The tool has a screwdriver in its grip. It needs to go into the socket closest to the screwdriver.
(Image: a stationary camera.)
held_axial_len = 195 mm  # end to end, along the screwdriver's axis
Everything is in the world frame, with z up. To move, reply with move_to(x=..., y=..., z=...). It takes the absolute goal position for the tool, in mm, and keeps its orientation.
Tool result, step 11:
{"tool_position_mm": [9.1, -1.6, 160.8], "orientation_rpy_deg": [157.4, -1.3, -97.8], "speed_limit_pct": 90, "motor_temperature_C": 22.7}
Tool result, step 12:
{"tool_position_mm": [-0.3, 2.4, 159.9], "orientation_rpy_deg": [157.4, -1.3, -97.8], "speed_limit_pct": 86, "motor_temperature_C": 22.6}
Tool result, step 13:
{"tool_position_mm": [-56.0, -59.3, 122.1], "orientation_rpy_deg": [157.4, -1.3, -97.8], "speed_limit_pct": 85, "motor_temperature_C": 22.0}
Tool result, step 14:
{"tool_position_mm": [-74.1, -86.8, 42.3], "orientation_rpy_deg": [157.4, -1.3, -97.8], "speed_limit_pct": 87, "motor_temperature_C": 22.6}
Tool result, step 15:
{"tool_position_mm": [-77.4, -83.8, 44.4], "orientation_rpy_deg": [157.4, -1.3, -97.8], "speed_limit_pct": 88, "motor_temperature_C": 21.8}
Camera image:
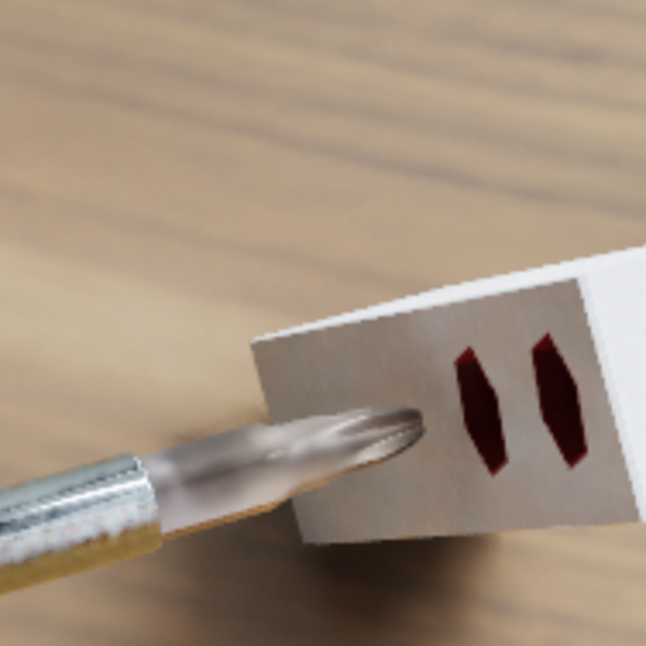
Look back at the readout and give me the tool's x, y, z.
[-77.4, -83.8, 44.4]
